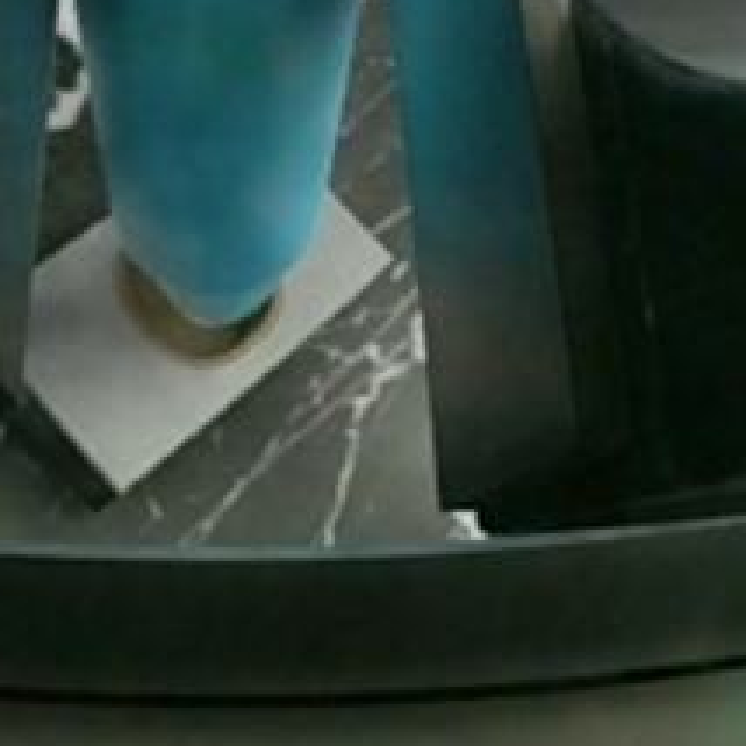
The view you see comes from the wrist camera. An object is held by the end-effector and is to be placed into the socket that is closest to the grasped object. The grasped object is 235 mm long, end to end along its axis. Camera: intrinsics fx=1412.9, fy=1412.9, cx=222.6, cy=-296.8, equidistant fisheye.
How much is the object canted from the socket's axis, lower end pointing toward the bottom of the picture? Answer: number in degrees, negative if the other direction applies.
1

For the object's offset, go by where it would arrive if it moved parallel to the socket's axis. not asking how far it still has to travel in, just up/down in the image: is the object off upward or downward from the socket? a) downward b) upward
a

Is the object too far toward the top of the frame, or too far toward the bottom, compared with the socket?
Too far toward the bottom

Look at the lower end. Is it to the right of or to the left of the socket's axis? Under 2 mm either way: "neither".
neither

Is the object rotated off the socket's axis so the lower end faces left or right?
right
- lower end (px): (216,283)
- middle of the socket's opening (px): (199,285)
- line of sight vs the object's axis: 20 degrees
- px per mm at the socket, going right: 5.4
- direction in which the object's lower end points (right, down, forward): [-0.01, 0.69, 0.72]
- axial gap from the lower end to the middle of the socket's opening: 10.0 mm
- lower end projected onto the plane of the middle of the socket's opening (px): (201,300)
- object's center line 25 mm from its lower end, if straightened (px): (259,232)
